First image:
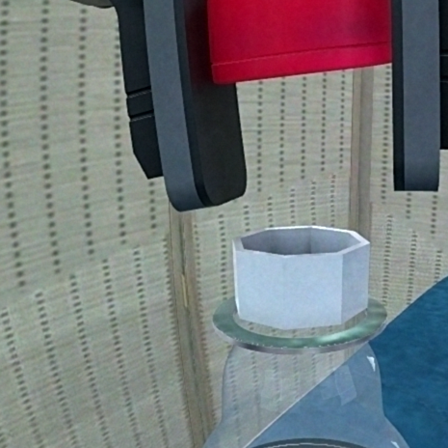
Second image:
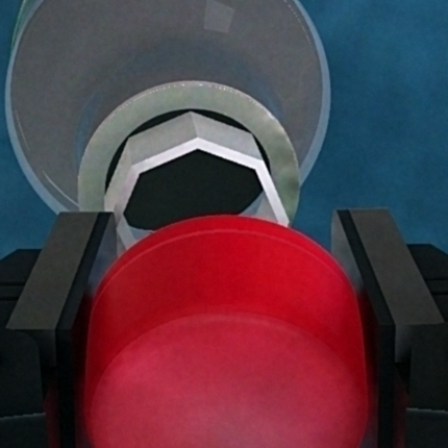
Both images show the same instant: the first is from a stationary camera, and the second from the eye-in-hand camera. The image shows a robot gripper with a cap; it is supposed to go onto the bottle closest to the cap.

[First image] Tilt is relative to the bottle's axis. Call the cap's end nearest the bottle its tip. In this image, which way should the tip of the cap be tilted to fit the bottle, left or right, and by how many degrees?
Left, 8 degrees

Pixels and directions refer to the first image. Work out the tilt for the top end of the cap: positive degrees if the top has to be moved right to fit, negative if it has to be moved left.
+8°

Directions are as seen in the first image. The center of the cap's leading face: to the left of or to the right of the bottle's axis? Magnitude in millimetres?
0.4 mm right

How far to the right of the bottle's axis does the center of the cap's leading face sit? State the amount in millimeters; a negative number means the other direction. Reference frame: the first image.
0.4

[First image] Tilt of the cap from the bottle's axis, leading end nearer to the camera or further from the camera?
further
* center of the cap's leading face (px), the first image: (305, 68)
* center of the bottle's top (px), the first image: (299, 239)
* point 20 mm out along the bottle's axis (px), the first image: (300, 127)
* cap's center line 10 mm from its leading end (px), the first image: (299, 12)
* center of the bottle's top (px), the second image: (197, 225)
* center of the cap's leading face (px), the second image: (225, 328)
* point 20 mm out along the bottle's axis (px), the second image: (211, 287)
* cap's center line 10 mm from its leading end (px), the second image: (226, 387)
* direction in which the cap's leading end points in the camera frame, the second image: [-0.01, -0.42, 0.91]
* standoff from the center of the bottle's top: 30.5 mm
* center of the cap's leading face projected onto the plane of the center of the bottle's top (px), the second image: (201, 225)
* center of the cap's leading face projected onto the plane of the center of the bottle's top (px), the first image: (301, 239)
